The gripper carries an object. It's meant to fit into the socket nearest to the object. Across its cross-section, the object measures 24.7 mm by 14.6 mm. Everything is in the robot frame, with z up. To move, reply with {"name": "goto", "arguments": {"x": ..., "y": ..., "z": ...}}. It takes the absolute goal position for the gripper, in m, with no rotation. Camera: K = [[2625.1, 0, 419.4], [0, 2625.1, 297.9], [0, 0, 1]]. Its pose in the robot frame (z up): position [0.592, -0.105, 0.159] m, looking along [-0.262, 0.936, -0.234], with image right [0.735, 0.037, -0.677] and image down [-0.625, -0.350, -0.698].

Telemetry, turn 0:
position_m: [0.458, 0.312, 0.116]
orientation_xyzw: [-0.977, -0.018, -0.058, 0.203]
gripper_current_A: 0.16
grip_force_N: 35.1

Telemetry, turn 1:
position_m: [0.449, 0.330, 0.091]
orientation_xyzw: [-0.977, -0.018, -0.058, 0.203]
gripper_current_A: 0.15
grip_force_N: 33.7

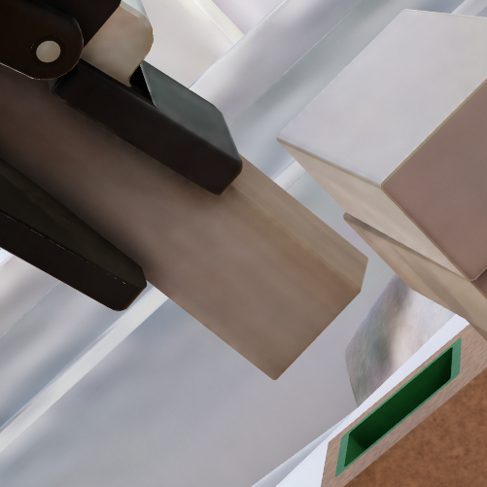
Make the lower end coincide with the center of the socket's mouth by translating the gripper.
{"name": "goto", "arguments": {"x": 0.448, "y": 0.328, "z": 0.070}}
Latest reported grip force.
33.7 N
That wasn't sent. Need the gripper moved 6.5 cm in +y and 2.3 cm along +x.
{"name": "goto", "arguments": {"x": 0.472, "y": 0.395, "z": 0.091}}
